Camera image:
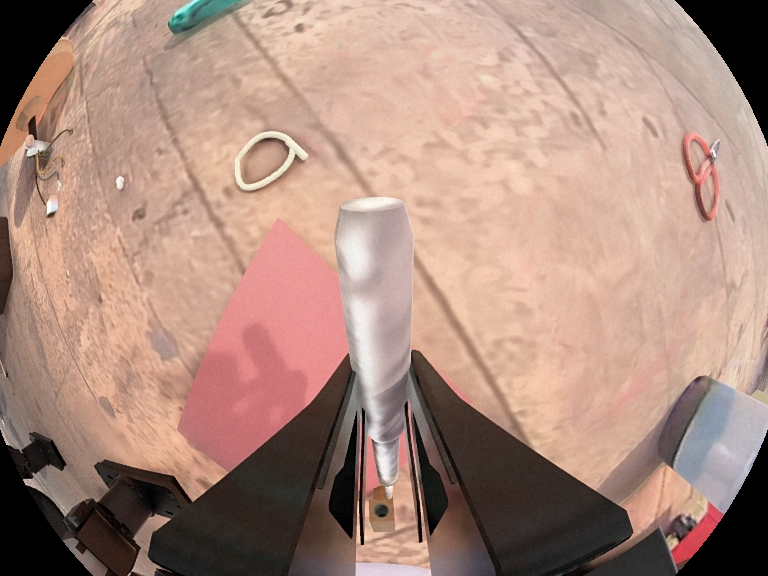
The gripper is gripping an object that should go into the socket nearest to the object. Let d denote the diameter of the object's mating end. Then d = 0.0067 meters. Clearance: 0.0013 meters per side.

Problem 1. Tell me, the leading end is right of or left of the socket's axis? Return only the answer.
Right

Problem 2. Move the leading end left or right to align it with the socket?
Left

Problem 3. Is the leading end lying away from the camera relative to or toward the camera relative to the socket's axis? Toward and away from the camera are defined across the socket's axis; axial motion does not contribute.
Away

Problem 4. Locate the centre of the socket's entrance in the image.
(381, 510)

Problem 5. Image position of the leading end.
(389, 496)

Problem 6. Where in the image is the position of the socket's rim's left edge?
(374, 511)

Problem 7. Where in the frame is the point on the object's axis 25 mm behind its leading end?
(388, 483)

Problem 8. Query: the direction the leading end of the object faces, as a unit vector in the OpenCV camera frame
[0.03, 0.86, 0.50]

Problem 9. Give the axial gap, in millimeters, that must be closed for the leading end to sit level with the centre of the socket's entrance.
Can't tell exactly from nearly end-on: probably 0 to 20 mm. A look from the side would help.

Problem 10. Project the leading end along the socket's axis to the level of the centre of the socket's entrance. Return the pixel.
(389, 500)

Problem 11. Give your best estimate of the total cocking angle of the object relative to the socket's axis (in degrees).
0
